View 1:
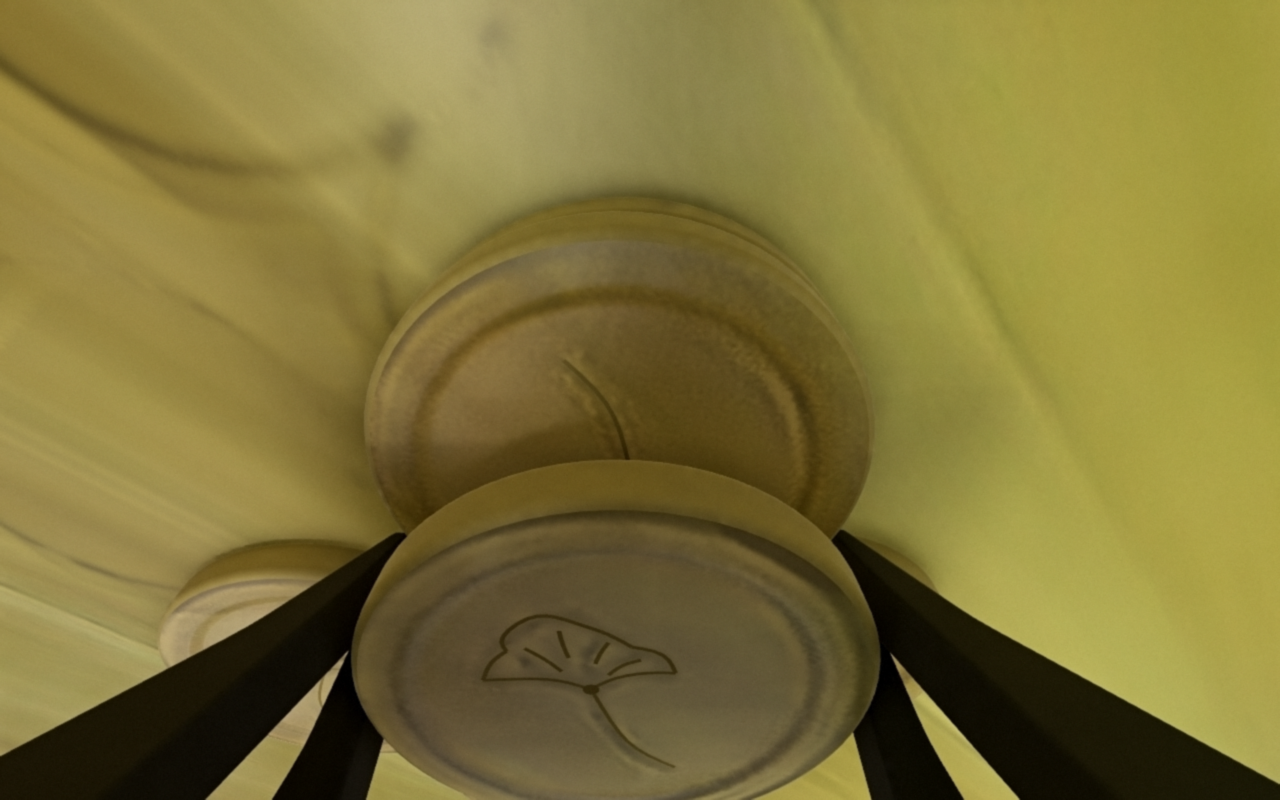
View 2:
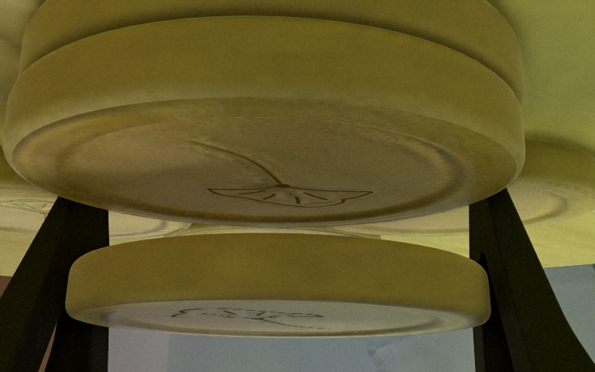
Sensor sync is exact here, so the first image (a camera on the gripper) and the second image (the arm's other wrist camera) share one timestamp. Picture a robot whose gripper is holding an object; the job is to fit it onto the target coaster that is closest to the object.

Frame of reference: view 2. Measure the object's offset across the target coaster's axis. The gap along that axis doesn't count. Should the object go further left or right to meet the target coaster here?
left
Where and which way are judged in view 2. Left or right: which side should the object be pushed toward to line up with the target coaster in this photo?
left
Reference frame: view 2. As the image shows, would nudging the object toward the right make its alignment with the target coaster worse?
Yes
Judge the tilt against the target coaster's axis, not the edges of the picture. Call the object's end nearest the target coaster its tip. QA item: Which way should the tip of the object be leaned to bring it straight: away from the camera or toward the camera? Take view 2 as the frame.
The tip should be leaned 4° toward the camera.
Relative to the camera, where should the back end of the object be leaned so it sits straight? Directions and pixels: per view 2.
Away from the camera
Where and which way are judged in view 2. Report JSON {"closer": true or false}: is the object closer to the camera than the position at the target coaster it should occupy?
{"closer": false}
